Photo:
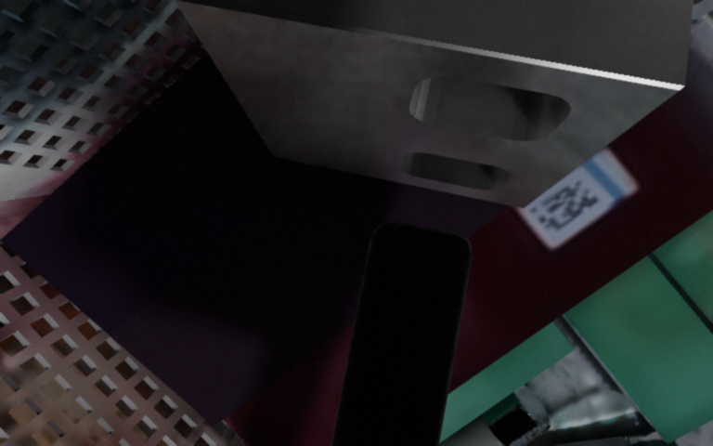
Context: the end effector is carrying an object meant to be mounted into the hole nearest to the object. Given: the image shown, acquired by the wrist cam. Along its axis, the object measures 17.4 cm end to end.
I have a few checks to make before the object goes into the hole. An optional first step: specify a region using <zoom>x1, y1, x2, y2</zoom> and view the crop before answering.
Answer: <zoom>270, 76, 640, 446</zoom>
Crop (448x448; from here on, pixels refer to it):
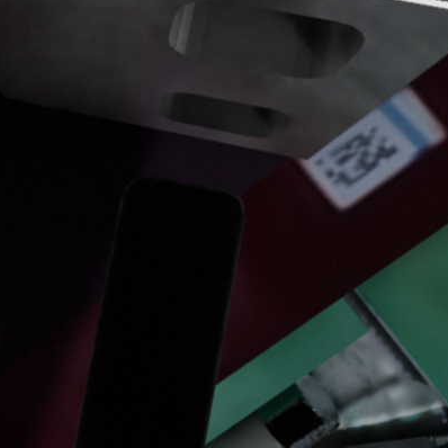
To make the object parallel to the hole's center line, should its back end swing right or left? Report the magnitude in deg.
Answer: left, 1 degree
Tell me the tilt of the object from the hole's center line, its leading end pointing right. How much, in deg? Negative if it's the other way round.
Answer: -1
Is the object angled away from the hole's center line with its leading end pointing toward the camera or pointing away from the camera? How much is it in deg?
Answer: 0 degrees
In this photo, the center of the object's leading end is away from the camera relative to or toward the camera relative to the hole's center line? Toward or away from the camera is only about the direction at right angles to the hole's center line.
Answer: away
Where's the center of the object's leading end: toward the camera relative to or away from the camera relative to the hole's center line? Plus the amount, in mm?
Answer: away, 5 mm
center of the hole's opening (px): [221, 116]
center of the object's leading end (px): [185, 185]
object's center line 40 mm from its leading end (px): [146, 394]
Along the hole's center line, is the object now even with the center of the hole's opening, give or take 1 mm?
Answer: no
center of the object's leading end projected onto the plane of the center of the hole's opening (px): [198, 120]
